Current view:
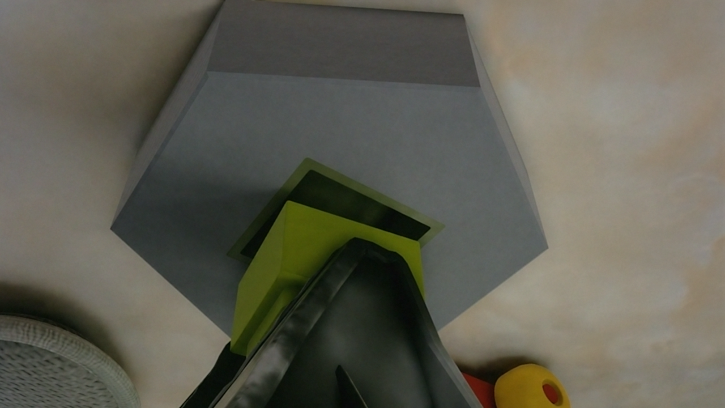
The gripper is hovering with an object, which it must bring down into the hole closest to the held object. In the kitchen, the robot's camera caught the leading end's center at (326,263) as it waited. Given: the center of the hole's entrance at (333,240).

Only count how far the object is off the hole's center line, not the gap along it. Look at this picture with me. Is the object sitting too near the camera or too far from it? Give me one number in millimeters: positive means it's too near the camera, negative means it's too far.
-2.8 mm
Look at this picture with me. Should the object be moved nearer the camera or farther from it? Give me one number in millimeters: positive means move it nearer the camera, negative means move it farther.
+2.8 mm
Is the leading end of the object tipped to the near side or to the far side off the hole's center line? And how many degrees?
Near side, 0.7°
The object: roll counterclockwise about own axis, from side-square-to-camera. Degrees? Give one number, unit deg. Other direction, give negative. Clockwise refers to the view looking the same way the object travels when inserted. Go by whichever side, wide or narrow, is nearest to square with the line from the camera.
-22.9
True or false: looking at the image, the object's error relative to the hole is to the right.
False
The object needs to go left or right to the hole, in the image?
Right
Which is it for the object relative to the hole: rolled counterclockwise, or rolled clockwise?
Counterclockwise
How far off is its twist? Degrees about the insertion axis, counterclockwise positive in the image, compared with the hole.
+8.4
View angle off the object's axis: 50.8°
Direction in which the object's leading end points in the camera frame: [-0.02, -0.72, 0.70]
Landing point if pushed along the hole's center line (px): (326,248)
